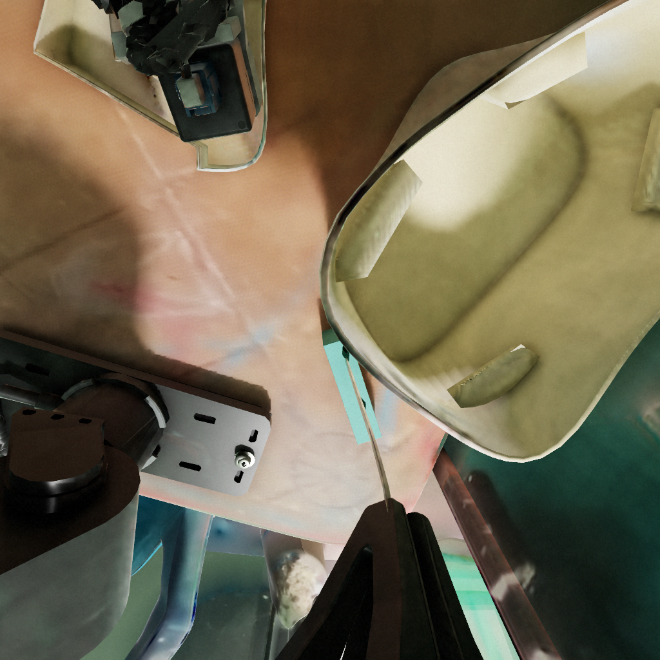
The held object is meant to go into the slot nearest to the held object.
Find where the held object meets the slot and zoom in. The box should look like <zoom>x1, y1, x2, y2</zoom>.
<zoom>310, 310, 410, 410</zoom>
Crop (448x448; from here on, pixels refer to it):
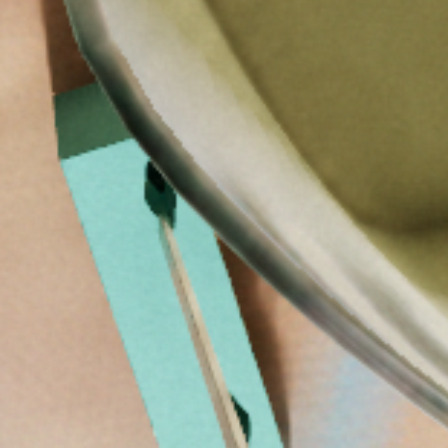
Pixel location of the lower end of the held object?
(164, 231)
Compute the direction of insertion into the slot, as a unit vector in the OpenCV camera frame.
[-0.05, -0.29, 0.96]
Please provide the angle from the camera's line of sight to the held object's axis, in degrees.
21°
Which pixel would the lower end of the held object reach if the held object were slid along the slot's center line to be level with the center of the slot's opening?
(164, 229)
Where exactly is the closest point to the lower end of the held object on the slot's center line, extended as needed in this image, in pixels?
(160, 199)
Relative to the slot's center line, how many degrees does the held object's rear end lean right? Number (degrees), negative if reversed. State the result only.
+1
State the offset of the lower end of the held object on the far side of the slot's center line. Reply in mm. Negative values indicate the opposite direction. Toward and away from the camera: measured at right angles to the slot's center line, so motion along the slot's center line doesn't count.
+4.9
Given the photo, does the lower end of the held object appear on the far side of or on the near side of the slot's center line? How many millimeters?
Far side, 4.9 mm
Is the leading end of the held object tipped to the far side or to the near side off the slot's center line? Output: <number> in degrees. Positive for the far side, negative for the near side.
+1
